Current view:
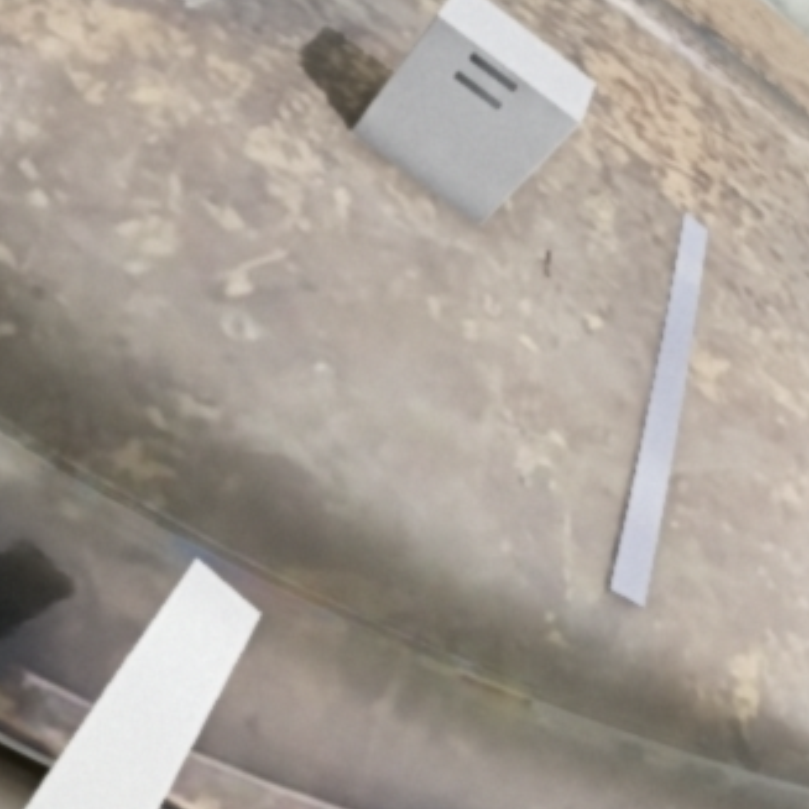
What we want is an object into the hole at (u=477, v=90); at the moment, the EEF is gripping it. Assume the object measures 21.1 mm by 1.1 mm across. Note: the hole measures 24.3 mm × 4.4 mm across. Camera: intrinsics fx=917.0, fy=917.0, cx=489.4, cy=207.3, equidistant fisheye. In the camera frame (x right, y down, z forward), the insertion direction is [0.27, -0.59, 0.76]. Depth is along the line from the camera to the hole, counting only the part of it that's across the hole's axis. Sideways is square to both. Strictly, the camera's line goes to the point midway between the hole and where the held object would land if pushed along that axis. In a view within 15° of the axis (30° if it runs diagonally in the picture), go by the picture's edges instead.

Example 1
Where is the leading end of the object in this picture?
[227, 587]

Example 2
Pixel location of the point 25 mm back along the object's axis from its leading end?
[192, 645]

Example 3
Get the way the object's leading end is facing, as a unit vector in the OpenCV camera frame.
[0.07, -0.17, 0.98]

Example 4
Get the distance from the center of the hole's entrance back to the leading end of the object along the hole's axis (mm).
250.1 mm

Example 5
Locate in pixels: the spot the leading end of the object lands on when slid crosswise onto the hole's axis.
[199, 591]

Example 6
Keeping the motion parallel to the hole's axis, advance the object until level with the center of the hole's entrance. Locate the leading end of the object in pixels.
[501, 75]

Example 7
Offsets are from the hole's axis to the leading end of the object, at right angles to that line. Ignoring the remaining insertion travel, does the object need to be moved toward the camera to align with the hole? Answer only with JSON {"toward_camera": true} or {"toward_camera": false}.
{"toward_camera": false}

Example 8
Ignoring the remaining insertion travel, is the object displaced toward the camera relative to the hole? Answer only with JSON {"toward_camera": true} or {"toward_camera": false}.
{"toward_camera": true}

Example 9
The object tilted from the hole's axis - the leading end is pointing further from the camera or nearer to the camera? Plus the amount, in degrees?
Further, 30 degrees

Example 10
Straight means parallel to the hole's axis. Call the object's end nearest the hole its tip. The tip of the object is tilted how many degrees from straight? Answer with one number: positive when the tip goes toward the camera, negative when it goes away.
-30°
